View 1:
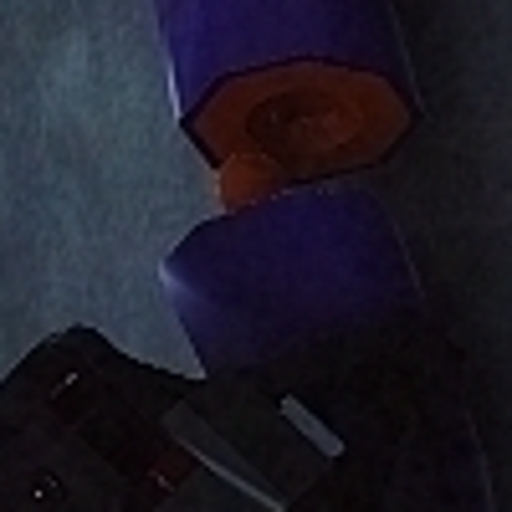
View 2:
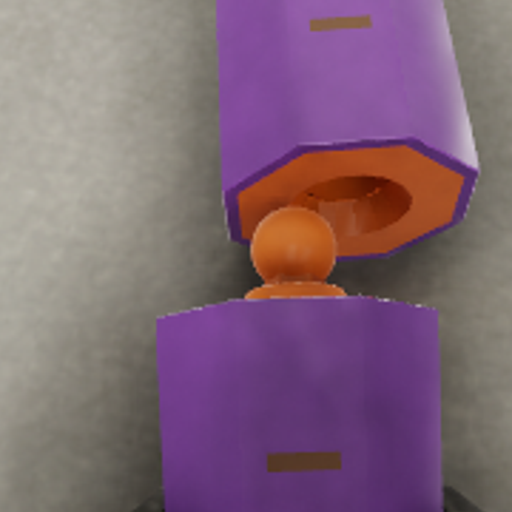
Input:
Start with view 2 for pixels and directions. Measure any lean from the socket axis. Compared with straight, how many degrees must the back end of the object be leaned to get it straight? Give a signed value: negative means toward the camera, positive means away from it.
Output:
-12°

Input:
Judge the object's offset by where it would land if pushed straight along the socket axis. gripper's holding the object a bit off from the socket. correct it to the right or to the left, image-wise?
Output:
to the right

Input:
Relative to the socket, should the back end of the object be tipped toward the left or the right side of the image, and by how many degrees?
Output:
Toward the right side, 4 degrees

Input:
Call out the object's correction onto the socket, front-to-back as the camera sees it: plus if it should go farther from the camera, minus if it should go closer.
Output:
+7.8 mm

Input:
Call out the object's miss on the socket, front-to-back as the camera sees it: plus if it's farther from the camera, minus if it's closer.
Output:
-7.8 mm
